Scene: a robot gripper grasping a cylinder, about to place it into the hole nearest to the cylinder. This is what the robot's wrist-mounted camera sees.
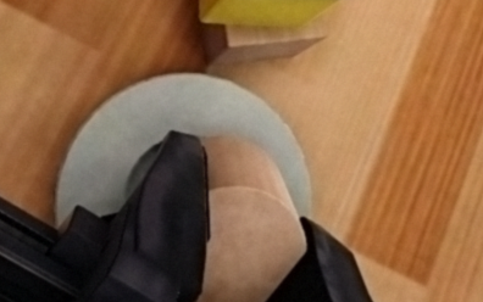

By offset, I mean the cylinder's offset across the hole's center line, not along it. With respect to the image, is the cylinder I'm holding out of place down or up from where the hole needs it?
up
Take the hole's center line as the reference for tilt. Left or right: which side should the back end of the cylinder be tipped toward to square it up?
Right
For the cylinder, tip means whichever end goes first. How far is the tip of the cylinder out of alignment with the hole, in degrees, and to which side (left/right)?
8 degrees, right
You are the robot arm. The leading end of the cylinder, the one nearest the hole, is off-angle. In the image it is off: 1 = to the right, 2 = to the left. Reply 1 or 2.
1
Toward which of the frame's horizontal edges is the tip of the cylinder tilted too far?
Toward the top edge
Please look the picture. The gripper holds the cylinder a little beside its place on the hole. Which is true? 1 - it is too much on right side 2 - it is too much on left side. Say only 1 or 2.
1
